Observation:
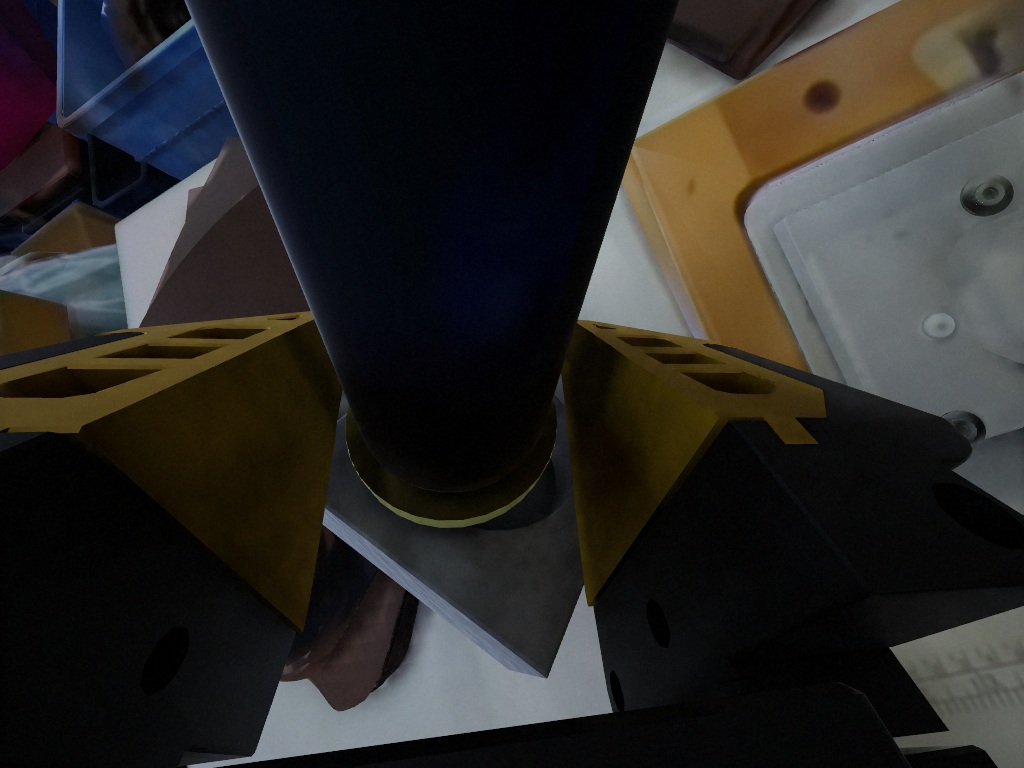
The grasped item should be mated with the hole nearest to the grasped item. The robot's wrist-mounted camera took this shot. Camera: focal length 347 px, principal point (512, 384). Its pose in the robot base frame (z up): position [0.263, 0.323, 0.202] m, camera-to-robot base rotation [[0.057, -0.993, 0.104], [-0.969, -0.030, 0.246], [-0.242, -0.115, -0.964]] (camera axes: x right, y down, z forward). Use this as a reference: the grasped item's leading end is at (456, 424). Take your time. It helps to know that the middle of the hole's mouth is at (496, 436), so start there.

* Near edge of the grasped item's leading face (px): (427, 525)
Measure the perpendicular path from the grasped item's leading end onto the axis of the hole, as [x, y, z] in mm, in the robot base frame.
[1.1, -12.4, -6.7]
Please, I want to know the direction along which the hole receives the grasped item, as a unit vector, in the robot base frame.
[-0.52, 0.37, -0.77]
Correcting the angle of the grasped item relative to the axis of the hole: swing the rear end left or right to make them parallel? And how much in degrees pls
4° right
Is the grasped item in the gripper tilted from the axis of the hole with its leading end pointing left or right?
Right
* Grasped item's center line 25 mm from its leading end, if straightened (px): (463, 374)
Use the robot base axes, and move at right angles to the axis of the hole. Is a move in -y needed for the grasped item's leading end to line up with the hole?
Yes
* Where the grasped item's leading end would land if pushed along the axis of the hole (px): (454, 437)
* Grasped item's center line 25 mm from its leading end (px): (455, 382)
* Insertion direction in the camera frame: [-0.20, 0.59, 0.78]
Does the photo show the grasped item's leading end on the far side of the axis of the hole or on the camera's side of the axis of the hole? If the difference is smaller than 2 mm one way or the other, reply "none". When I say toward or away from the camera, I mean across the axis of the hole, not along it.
Camera's side
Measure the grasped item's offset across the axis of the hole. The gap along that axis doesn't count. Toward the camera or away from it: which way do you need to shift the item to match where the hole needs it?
Away
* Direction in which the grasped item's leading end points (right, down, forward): [-0.13, 0.52, 0.84]
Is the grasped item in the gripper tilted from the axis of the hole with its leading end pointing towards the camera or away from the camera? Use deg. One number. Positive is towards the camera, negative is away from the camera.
-6
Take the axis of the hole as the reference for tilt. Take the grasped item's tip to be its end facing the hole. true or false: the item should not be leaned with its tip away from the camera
true
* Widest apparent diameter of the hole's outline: 181 px
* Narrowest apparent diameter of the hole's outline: 160 px
